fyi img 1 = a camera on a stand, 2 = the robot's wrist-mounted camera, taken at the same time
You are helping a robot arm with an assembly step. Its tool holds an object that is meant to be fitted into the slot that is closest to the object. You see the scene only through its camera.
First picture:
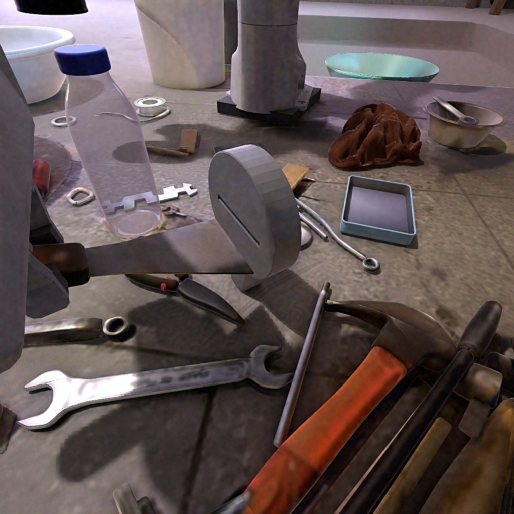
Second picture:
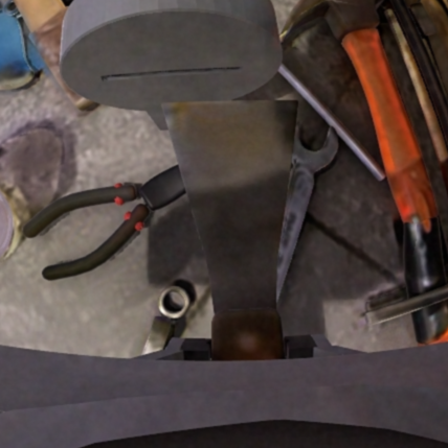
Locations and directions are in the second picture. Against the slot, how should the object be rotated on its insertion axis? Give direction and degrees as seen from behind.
Clockwise 3°

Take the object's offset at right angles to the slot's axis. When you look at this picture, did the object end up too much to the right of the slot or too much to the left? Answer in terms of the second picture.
right

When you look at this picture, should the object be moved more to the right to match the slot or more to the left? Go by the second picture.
left

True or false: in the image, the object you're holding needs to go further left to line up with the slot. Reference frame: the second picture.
True

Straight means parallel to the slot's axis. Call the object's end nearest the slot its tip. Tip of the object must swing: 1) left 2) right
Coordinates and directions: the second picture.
1

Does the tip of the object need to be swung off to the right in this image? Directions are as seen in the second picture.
No.

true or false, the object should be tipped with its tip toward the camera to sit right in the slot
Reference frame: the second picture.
true

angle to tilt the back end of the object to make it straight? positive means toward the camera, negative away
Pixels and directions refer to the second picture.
-16°

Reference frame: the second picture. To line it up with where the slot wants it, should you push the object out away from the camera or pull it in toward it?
Push out
